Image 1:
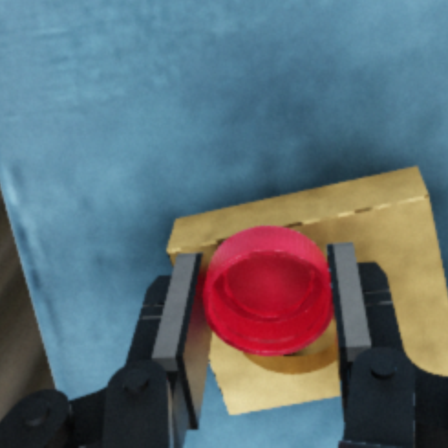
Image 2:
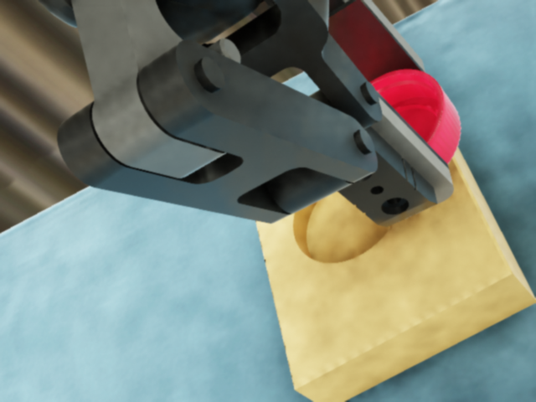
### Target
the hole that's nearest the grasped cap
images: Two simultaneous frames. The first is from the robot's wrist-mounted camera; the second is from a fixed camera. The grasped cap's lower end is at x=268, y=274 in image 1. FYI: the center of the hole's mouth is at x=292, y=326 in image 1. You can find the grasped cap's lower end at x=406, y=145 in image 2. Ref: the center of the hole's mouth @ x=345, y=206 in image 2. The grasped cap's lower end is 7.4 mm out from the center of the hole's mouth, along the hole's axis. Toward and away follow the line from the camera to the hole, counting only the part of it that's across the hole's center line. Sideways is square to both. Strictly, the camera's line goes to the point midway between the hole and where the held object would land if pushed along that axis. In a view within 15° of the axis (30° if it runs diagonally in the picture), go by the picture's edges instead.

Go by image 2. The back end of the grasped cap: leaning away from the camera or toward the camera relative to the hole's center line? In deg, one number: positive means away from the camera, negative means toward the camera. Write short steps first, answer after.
Leading end at x=406, y=145
10 mm back along its center line: x=388, y=125
If it were straight, that would be at x=389, y=125
The difference has a component of 0.3 px toward the camera
At about 2.66 px/mm, that's 0.3 / 2.66 = 0.1 mm
Its back end leans asin(0.1 / 10) = 1° that way, so its leading end points away from the camera
=> -1
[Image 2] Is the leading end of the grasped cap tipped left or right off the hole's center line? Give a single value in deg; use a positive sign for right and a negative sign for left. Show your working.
Leading end at x=406, y=145
10 mm back along its center line: x=388, y=125
If it were straight, that would be at x=389, y=125
The difference has a component of 0.8 px left
At about 3.91 px/mm, that's 0.8 / 3.91 = 0.2 mm
Its back end leans asin(0.2 / 10) = 1° that way, so its leading end points right
=> 1
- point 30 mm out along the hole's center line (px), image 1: x=293, y=410
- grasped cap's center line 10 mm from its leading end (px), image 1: x=268, y=299
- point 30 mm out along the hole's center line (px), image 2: x=287, y=149
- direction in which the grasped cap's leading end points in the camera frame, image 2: [0.58, 0.47, 0.66]
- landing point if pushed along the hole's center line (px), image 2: x=419, y=160
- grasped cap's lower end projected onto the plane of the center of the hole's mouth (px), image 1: x=269, y=258
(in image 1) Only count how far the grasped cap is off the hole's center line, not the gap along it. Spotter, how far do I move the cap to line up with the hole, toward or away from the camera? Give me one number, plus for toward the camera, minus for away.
-23.3 mm
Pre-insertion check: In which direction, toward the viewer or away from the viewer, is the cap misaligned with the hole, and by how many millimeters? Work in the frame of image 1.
Toward the viewer, 23.3 mm
